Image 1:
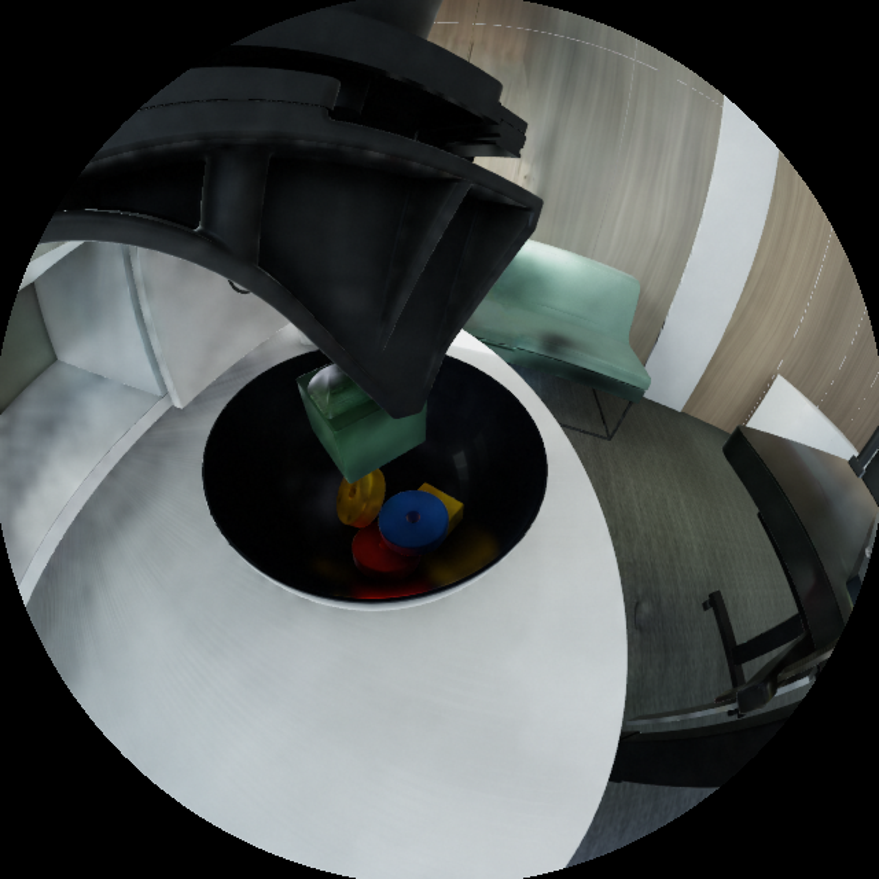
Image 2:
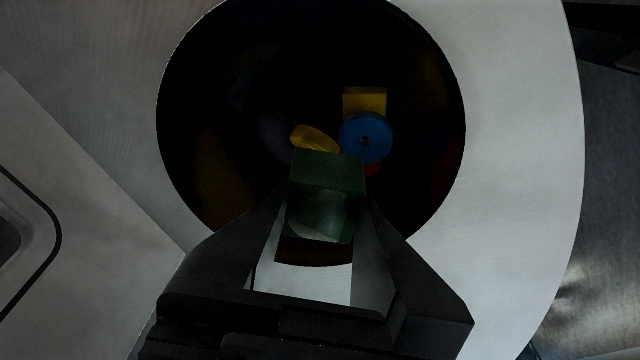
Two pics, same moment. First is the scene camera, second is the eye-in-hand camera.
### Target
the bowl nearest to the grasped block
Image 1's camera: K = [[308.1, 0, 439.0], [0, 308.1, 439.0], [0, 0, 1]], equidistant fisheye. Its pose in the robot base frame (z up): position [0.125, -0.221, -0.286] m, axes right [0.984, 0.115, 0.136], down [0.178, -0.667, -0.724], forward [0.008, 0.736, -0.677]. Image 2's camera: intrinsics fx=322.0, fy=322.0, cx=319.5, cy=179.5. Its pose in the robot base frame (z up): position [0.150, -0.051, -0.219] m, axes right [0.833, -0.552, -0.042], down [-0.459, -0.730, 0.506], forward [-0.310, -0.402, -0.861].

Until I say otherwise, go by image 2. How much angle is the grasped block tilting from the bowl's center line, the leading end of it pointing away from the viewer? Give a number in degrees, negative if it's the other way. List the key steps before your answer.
If it were straight, the grasped block would be seen about 30° from end-on
It's seen about 38° from end-on
Its rear end leans 38 - 30 = 8° away from the viewer, so its leading end points toward the viewer
Answer: -8

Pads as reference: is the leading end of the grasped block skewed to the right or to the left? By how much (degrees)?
Left, 2°

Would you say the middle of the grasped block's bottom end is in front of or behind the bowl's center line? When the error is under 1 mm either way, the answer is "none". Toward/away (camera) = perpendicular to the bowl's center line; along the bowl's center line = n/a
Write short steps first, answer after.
Image 2: leading end at (323, 178), bowl at (308, 157)
Image 1: leading end at (366, 435), bowl at (374, 421)
Let g be the gap along the axis, d the offset away from image 2's camera, and s the offset to the right in image 2
s ≈ 9.6 mm
In image 2 it looks 10.6 mm out along the axis: 0.45 g + 0.89 d - 0.05 s = 10.6
In image 1 it looks -6.1 mm out along the axis: 0.76 g - 0.37 d - 0.53 s = -6.1
Solving: g = 3.8 mm, d = 10.5 mm
Answer: Behind
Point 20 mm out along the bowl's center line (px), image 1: (374, 386)
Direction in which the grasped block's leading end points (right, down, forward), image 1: [-0.05, 0.66, 0.75]
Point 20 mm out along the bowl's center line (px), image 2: (305, 174)
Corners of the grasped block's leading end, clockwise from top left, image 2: (295, 145), (362, 156), (347, 207), (288, 198)
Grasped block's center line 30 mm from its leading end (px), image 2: (321, 215)
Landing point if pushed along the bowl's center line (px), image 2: (323, 175)
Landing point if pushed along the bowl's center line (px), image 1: (367, 441)

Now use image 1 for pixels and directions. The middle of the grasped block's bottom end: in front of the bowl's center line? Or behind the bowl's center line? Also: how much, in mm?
In front, 13.9 mm

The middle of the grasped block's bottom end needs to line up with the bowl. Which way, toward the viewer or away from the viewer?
Away

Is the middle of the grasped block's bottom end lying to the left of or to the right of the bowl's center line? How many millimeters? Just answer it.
Left, 3.4 mm

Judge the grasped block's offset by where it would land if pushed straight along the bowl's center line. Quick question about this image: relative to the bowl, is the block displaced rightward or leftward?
It's displaced leftward.

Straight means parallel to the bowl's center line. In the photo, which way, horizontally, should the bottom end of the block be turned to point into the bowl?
Left

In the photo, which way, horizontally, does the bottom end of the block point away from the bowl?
Right
